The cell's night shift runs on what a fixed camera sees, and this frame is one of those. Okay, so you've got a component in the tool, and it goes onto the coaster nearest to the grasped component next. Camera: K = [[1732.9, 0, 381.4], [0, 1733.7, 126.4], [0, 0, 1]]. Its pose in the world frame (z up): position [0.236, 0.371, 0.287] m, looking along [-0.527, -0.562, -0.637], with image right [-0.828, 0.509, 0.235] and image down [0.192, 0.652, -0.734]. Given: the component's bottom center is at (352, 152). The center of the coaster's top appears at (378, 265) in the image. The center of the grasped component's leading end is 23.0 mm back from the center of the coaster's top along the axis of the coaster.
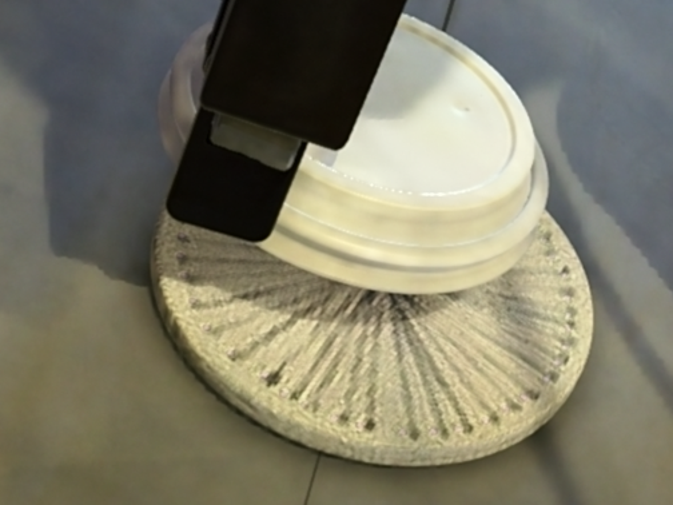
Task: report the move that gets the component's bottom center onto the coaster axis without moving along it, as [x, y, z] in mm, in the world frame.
[-4.2, 15.4, 0.0]
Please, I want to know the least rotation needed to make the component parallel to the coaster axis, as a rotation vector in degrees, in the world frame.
[-1, 7, 0]
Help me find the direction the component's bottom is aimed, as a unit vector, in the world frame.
[0.13, 0.02, -0.99]
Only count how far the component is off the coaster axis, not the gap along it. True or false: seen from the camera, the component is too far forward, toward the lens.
False
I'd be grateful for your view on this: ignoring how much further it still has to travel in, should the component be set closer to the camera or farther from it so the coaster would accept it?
closer
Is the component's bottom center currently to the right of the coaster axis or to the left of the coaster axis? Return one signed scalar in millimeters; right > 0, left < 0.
-13.6
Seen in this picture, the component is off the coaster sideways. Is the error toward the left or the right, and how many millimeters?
Toward the left, 13.6 mm
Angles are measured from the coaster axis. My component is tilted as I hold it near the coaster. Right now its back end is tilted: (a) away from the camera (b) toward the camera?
a
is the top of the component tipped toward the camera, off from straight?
no
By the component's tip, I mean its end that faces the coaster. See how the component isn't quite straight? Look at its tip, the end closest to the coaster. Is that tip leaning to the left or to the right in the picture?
Left
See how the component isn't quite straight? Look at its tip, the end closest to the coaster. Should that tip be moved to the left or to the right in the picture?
Right
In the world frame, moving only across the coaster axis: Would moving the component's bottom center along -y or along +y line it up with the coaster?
+y
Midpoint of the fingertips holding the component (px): (227, 137)
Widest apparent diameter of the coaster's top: 454 px
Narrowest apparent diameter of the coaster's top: 315 px
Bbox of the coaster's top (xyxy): [154, 113, 595, 447]
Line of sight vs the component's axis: 55°
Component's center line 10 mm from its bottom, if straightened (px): (362, 120)
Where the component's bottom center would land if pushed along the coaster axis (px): (330, 223)
